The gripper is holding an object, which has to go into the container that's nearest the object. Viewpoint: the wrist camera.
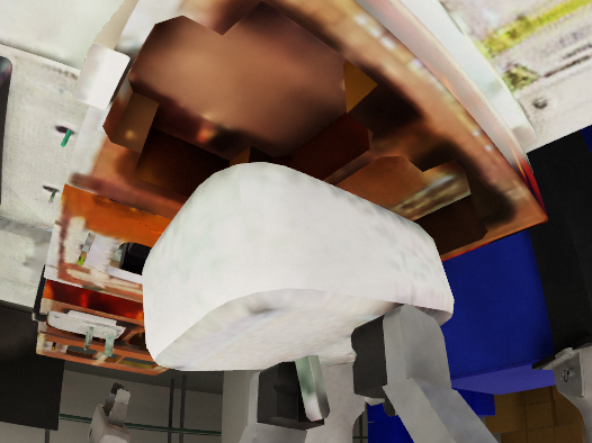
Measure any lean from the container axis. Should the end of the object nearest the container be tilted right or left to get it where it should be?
right

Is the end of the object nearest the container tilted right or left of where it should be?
left

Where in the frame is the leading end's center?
(295, 243)

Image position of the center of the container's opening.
(233, 130)

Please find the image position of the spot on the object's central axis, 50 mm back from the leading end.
(333, 418)

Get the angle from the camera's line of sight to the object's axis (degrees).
62°

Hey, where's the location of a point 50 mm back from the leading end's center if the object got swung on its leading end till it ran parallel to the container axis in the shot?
(292, 422)

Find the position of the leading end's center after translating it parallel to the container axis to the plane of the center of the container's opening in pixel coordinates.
(299, 134)
